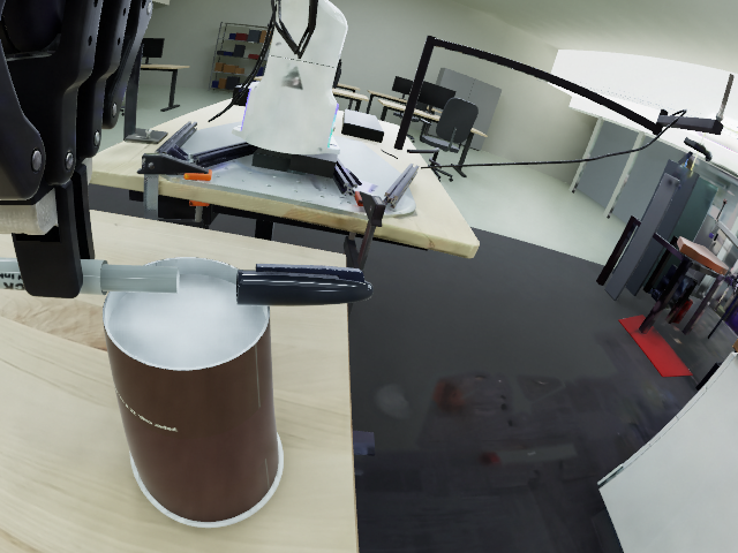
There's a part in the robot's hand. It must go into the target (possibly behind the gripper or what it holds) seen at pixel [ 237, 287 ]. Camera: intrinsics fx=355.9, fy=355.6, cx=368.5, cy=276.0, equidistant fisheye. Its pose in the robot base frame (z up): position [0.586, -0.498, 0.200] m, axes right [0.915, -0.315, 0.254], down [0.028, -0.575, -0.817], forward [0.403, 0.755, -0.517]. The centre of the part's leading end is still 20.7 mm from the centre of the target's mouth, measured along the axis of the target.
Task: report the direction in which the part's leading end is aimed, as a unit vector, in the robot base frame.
[1.00, 0.02, -0.02]
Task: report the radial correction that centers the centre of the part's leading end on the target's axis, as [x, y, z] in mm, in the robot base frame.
[0.0, 0.3, -2.5]
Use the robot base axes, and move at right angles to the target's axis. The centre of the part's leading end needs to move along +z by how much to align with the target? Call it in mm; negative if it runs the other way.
-2.5
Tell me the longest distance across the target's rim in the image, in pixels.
30 px
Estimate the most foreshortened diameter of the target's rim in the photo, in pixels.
1 px
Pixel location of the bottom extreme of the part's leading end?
(177,293)
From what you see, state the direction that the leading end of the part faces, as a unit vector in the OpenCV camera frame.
[0.90, 0.03, 0.43]
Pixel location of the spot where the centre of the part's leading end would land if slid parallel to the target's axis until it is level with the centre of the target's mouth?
(237,282)
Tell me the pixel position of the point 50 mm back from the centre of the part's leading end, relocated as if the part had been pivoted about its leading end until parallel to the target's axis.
(48,275)
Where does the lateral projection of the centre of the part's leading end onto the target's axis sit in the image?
(178,285)
